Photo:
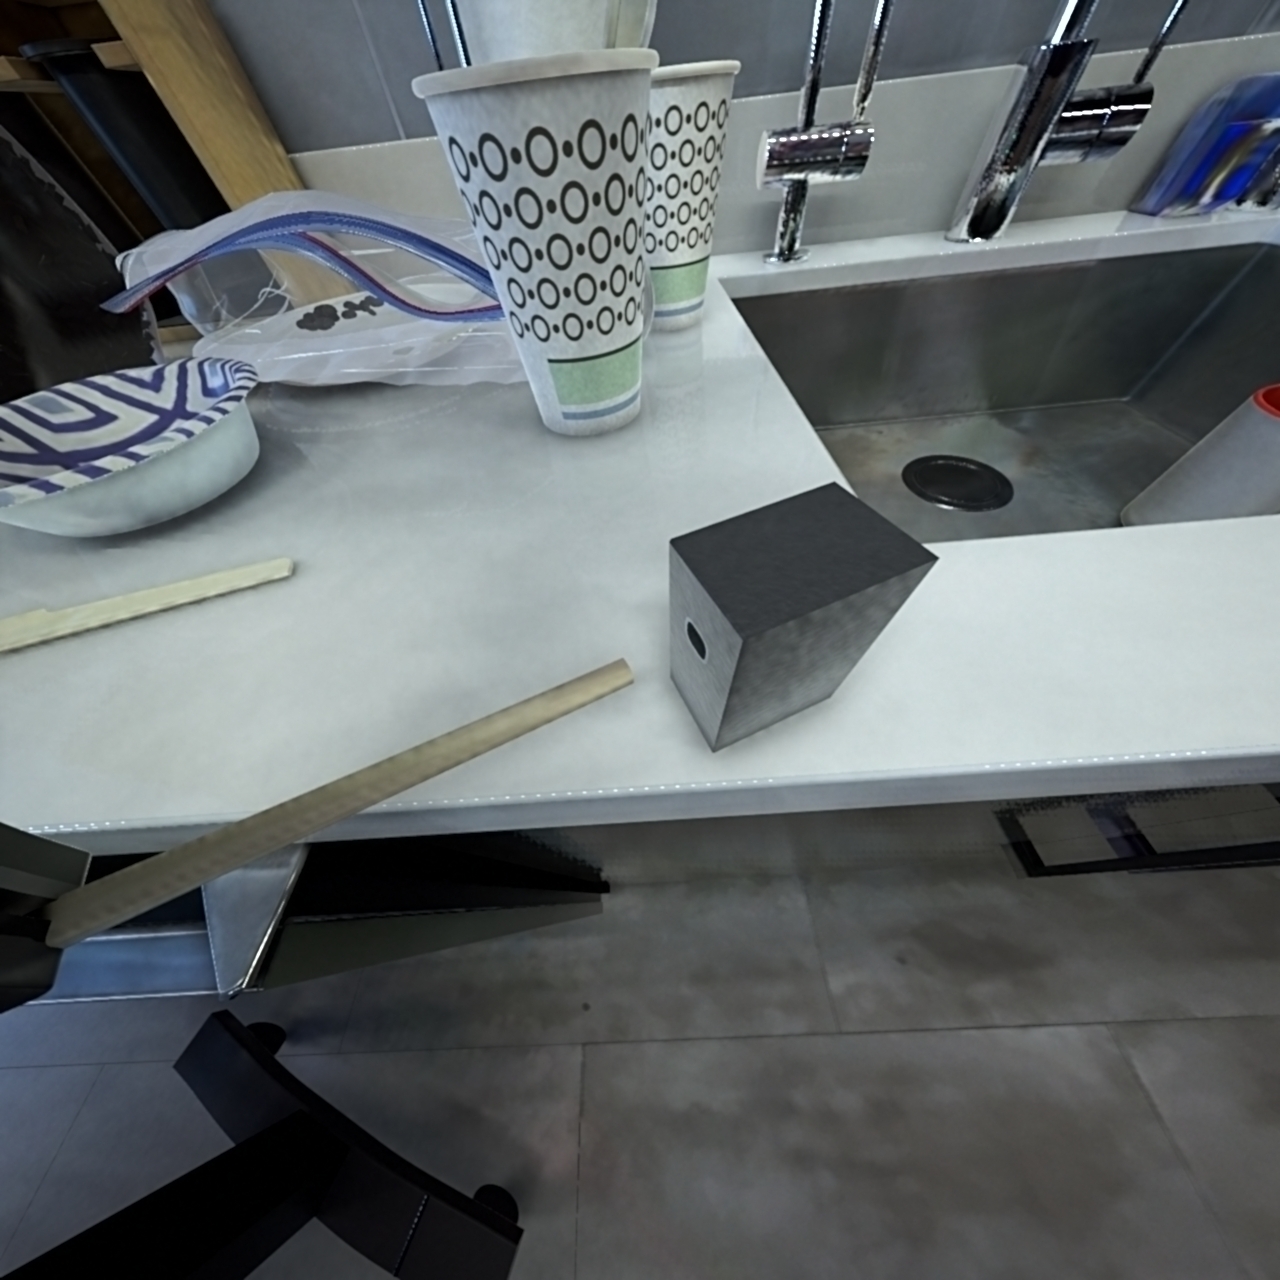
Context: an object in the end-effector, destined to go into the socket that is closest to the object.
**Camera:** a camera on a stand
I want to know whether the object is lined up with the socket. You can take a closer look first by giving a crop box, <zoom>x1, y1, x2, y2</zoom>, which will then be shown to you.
<zoom>530, 540, 770, 780</zoom>
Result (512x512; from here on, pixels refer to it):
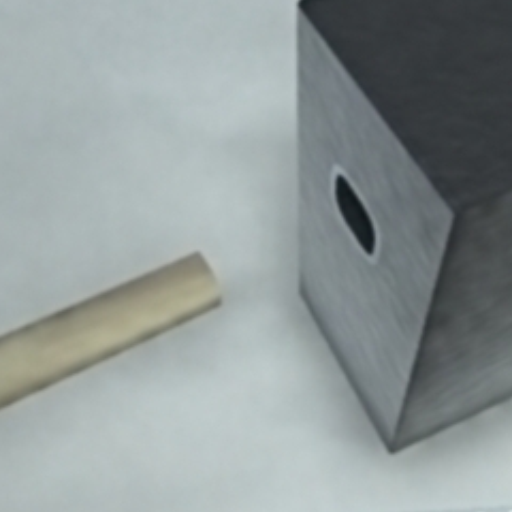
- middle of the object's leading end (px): [208, 278]
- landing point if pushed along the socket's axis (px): [361, 215]
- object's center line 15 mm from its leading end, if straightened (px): [58, 340]

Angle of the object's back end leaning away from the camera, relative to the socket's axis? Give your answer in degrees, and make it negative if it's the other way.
-8

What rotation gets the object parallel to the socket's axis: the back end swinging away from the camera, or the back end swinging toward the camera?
away

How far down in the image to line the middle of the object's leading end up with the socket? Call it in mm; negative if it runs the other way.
0

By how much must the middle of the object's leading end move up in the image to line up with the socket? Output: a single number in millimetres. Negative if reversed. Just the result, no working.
0

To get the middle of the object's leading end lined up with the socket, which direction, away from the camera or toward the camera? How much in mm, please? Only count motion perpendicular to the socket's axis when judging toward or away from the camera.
away, 2 mm

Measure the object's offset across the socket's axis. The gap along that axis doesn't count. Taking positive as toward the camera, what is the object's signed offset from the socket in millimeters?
+2 mm
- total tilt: 8°
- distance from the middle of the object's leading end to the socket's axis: 2 mm
